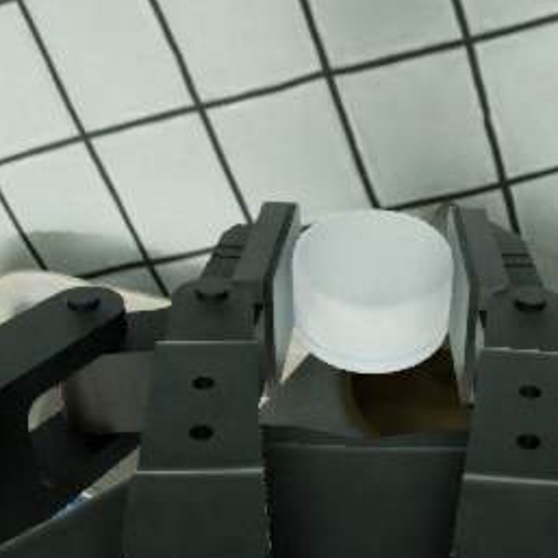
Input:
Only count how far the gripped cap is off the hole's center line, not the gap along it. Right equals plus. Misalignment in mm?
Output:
-16.9 mm

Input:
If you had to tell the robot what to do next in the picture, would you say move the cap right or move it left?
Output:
I'd say move it right.

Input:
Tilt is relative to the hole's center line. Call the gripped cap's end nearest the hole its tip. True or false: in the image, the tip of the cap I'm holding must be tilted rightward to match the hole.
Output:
False

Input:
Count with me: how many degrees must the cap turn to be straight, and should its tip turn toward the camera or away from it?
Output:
5 degrees, toward the camera.

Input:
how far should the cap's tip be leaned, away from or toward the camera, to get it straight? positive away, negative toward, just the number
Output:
-5°

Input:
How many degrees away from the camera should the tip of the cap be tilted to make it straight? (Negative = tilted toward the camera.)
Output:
-5°
